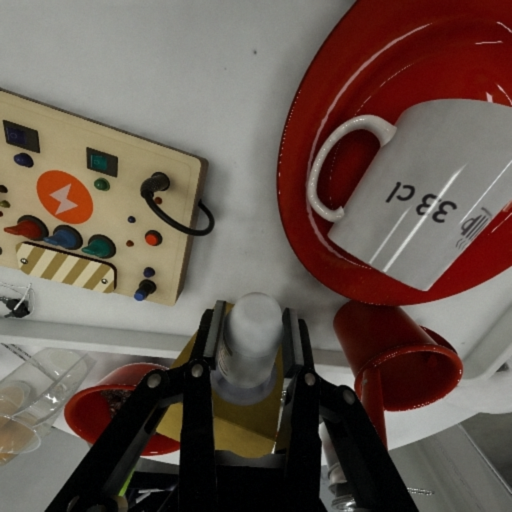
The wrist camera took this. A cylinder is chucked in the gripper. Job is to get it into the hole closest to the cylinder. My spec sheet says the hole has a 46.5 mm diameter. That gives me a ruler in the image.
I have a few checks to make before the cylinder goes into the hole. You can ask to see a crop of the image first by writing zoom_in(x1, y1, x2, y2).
zoom_in(110, 220, 330, 440)
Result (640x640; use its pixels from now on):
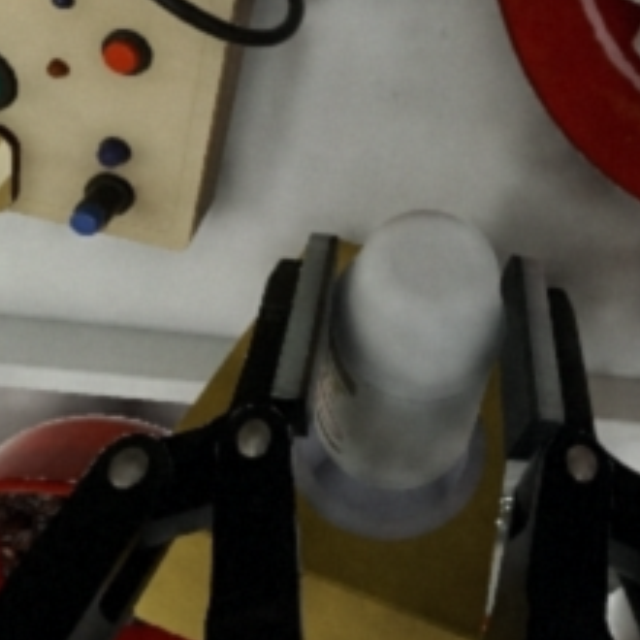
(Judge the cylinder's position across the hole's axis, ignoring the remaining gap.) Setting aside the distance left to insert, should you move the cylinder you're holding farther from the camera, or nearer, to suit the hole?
Nearer
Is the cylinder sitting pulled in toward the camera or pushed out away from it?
Pushed out away from the camera, 3.6 mm.
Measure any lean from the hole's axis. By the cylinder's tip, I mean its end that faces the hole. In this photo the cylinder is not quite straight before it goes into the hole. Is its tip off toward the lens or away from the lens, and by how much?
Away from the lens, 17°
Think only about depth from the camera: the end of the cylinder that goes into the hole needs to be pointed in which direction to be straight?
Toward the camera
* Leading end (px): (395, 397)
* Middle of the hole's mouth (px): (386, 429)
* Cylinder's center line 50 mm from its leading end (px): (420, 306)
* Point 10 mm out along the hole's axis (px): (391, 405)
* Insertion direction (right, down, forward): [-0.14, 0.90, 0.42]
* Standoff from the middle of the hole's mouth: 9.1 mm
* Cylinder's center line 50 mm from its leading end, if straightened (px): (420, 256)
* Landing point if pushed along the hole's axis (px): (391, 418)
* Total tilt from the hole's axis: 17°
